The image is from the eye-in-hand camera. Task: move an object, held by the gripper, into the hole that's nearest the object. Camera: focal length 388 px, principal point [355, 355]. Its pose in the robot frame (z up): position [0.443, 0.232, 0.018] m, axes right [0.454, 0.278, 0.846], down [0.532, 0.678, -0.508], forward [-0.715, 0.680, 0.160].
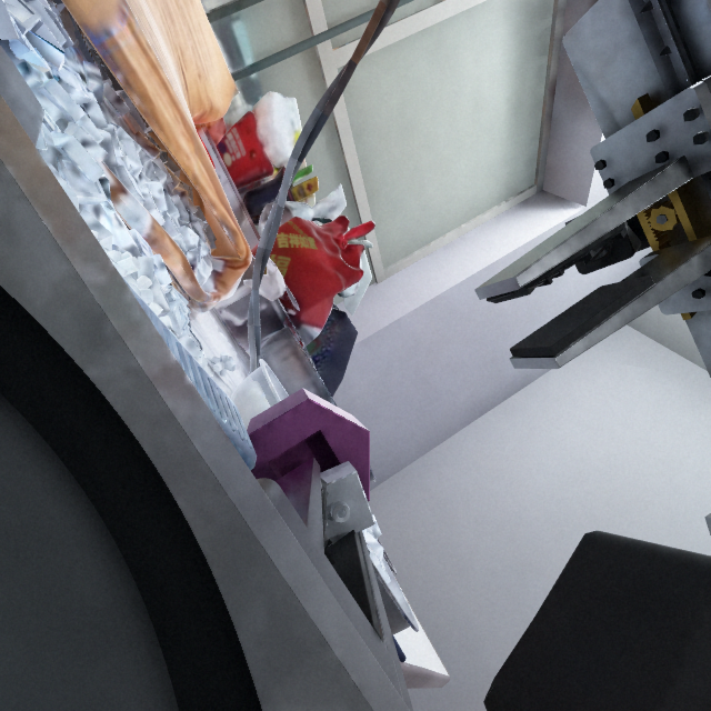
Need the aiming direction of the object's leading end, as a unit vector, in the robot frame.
[-0.78, 0.62, -0.04]

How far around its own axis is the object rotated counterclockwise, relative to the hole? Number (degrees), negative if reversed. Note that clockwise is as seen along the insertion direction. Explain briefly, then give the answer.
Across its leading end, its midline runs from [307, 507] to [357, 484]
Matched to the hole, that would run from [309, 511] to [355, 480]
So it's rolled about 10° clockwise
Final answer: -10

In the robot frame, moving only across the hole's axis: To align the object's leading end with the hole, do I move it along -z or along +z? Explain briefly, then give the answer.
Move right ≈ -4.7 mm, along [0.13, 0.18, 0.97]
Move farther from the camera ≈ -10.0 mm, along [0.58, 0.78, -0.22]
z: -4.7 × 0.97 + -10.0 × -0.22 = -2.4 mm
Final answer: -z

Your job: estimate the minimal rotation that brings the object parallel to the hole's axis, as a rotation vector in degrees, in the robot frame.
[1, 2, 2]

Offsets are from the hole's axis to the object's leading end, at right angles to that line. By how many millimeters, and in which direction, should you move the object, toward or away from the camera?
10.0 mm toward the camera

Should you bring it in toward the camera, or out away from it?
In toward the camera

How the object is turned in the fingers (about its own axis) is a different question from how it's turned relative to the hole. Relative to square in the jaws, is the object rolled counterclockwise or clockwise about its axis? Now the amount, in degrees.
12° clockwise
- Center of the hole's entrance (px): [309, 470]
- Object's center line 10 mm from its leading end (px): [337, 506]
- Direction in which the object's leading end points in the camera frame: [-0.22, 0.02, 0.98]
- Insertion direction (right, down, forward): [-0.20, -0.02, 0.98]
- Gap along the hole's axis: 2.8 mm
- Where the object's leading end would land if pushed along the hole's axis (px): [331, 492]
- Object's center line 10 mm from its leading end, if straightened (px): [337, 508]
